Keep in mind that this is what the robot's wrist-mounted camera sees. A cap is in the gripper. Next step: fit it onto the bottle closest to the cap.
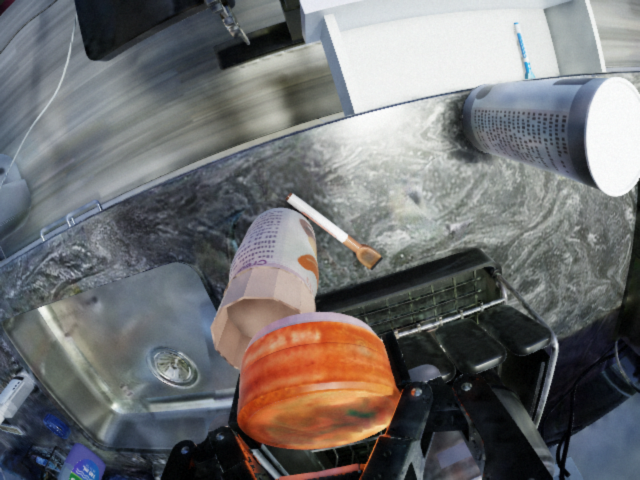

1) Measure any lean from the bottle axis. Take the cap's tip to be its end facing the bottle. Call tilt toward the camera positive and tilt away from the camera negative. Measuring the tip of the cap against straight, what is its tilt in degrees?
+13°
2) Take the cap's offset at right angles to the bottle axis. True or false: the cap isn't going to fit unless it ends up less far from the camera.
False
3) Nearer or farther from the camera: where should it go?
farther
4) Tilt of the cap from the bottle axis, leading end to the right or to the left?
Left
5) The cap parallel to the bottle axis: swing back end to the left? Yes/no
Yes
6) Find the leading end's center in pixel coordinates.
(312, 355)
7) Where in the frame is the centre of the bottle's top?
(262, 340)
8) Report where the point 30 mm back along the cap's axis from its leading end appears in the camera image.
(319, 409)
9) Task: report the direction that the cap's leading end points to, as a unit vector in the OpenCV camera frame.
[-0.12, -0.58, 0.81]
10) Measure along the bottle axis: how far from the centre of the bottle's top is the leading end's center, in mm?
29.5 mm
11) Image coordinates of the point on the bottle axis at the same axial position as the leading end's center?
(256, 375)
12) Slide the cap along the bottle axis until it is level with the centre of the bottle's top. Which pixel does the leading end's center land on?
(312, 321)
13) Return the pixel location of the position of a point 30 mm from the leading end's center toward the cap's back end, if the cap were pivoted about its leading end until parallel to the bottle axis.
(313, 401)
